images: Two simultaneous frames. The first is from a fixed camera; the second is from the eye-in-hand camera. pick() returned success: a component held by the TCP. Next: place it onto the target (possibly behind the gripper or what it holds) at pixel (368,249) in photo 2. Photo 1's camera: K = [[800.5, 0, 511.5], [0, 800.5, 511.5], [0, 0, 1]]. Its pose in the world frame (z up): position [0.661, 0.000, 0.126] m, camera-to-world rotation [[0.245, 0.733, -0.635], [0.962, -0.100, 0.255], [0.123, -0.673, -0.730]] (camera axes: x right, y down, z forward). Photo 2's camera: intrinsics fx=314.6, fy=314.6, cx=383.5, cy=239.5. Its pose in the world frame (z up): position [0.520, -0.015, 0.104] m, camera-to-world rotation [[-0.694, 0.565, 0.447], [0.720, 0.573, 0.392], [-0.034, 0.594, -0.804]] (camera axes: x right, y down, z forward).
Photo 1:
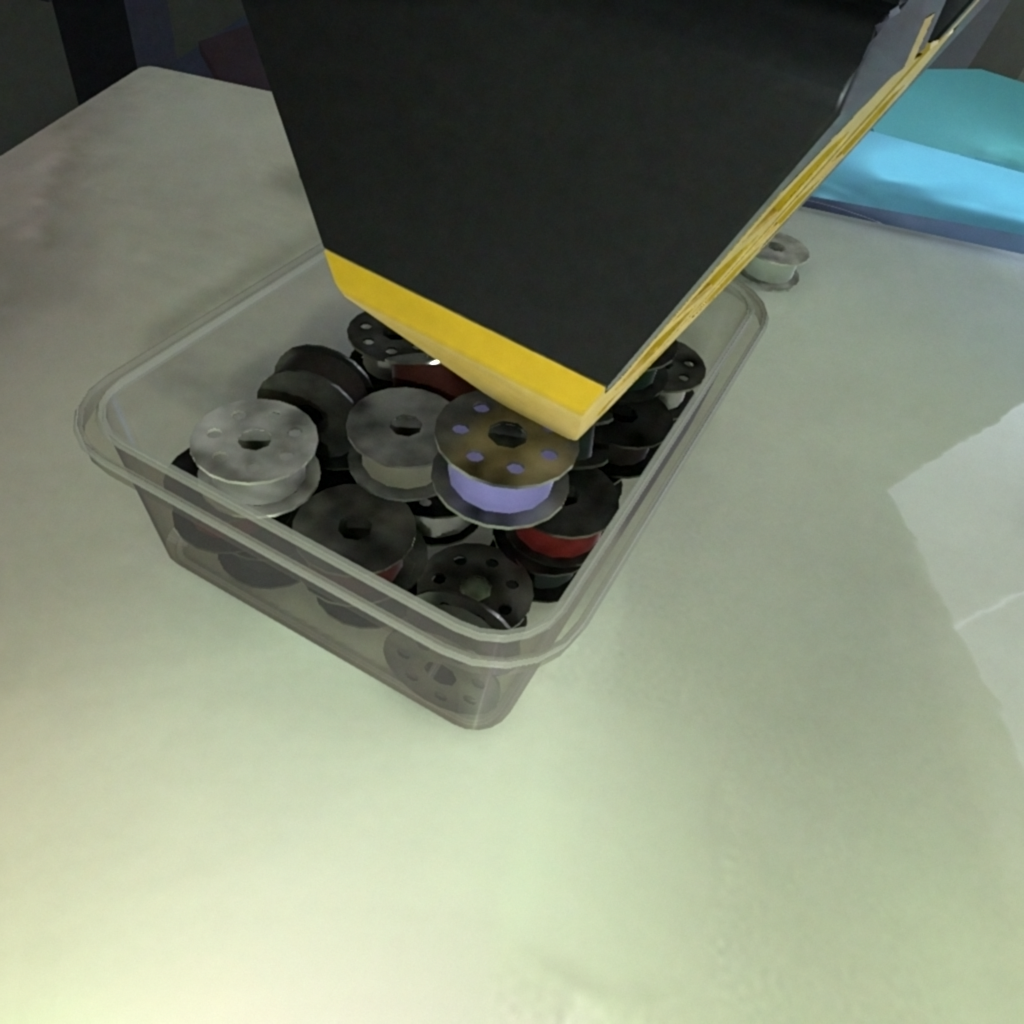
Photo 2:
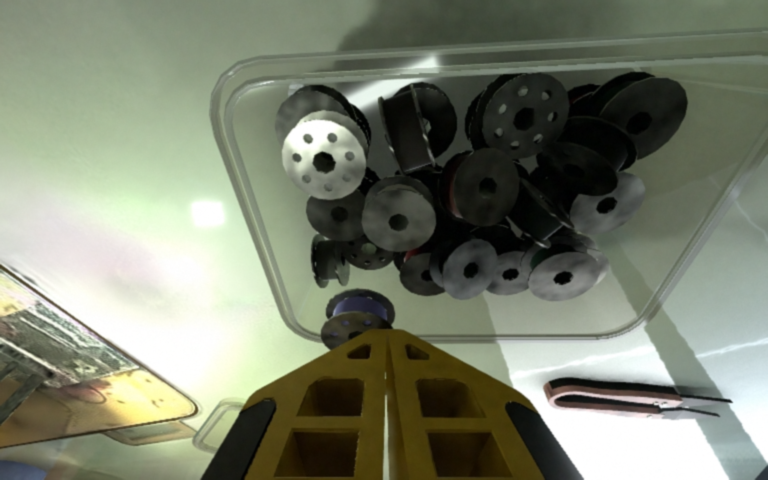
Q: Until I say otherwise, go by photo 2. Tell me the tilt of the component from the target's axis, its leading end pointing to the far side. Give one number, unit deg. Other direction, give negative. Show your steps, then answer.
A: If it were straight, the component would be seen about 50° from end-on
It's seen about 50° from end-on
Its tail end leans 50 - 50 = 0°
Answer: 0
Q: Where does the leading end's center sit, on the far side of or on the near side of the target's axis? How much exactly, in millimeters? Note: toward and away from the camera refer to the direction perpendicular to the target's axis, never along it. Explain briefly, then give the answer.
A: Photo 2: leading end at (360, 313), target at (368, 249)
Photo 1: leading end at (500, 477), target at (475, 587)
Let g be the gap along the axis, d the offset away from photo 2's camera, and s the offset to the right in photo 2
s ≈ -0.2 mm
In photo 2 it looks 19.4 mm out along the axis: 0.62 g + 0.78 d = 19.4
In photo 1 it looks 16.9 mm out along the axis: 0.61 g - 0.44 d + 0.66 s = 16.9
Solving: g = 29.1 mm, d = 1.7 mm
Answer: far side, 1.7 mm
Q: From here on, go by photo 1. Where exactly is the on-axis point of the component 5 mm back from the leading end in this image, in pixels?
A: (504, 453)
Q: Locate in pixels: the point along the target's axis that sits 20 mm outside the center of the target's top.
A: (487, 512)
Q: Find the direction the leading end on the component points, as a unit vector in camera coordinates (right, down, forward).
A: [-0.13, 0.68, 0.72]
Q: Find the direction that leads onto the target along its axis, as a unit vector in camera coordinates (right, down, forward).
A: [-0.12, 0.67, 0.73]
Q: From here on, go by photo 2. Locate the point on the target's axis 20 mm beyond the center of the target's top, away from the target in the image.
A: (364, 287)
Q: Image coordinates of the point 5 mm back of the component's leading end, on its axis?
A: (359, 326)
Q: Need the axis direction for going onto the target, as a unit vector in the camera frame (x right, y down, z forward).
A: [0.03, -0.59, 0.80]
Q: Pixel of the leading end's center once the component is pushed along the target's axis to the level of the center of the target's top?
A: (367, 252)
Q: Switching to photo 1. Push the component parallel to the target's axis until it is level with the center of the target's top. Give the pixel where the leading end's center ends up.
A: (481, 593)
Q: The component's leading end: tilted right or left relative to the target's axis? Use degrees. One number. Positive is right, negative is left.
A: 0
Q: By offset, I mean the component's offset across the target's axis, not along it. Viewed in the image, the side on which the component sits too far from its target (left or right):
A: Right
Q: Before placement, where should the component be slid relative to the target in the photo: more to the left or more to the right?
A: It should be slid more to the left.
